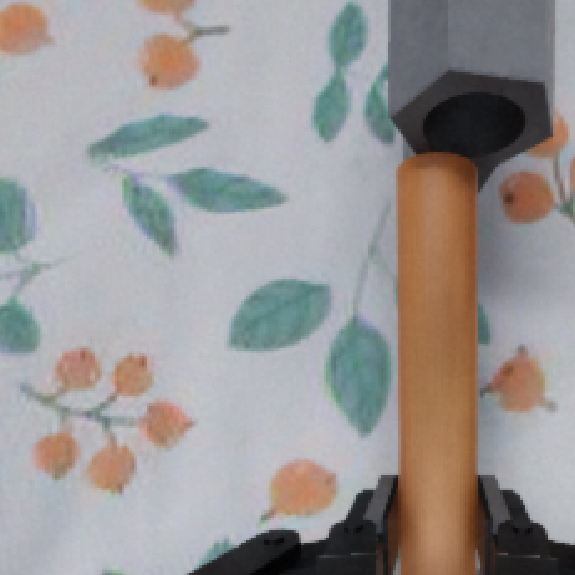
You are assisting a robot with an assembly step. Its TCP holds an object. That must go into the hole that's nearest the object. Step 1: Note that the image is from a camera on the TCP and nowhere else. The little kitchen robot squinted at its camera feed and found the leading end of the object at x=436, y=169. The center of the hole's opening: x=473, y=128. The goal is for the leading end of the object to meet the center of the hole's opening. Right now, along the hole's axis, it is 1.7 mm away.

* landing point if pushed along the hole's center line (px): x=436, y=164
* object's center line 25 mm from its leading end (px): x=437, y=253
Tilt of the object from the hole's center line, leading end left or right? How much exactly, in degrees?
left, 0.4 degrees
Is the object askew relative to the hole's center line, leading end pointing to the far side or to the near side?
near side
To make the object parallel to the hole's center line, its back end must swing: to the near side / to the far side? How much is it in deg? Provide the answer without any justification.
near side, 5.2 degrees
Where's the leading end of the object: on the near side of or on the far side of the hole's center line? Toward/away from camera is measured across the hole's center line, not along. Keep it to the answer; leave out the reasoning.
far side
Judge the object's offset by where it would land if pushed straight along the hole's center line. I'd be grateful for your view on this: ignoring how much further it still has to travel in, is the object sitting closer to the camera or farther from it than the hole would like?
farther
